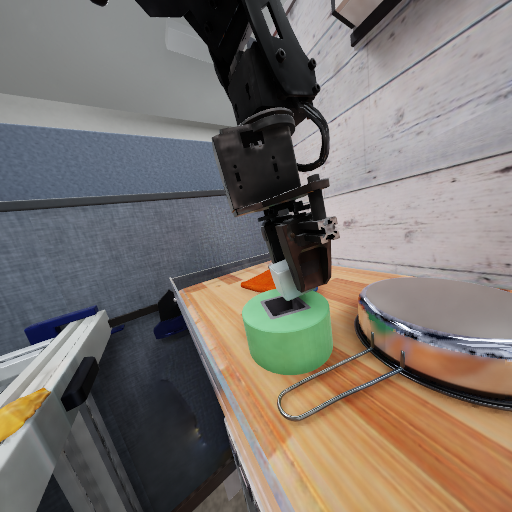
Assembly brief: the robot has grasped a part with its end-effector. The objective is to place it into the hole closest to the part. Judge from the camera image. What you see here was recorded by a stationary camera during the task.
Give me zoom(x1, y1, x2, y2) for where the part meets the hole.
zoom(240, 240, 350, 350)
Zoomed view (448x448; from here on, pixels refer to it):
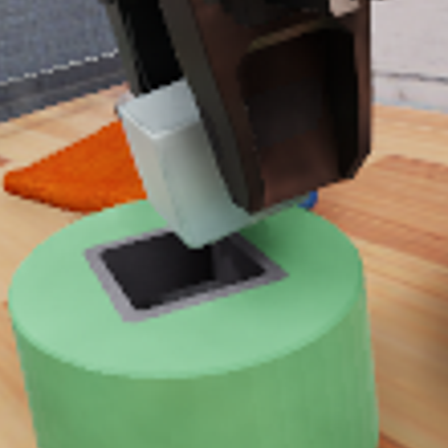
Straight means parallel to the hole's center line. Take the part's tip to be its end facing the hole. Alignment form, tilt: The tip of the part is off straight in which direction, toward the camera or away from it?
The tip is off straight by 3.7° away from the camera.
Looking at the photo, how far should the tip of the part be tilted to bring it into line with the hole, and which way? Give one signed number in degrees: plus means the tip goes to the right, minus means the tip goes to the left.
-9.2°
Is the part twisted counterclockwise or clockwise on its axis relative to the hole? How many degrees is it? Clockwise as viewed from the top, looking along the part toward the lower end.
Clockwise, 1.7 degrees
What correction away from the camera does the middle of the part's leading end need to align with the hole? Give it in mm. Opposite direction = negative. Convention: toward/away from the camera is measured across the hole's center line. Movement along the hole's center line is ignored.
-2.1
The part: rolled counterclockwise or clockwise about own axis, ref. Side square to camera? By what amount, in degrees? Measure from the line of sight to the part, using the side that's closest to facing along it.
Counterclockwise, 16.8 degrees
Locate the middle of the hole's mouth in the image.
(176, 262)
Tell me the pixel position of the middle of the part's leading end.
(225, 202)
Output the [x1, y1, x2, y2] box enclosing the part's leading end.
[148, 159, 315, 255]
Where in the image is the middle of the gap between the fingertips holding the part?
(249, 166)
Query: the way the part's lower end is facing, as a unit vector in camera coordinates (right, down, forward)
[0.33, 0.92, 0.23]
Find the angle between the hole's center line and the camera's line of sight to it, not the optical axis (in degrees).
61.9 degrees
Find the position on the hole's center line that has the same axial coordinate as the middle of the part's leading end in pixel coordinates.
(169, 213)
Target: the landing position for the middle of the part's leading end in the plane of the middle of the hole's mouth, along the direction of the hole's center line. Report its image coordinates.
(232, 251)
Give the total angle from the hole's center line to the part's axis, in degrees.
9.9 degrees
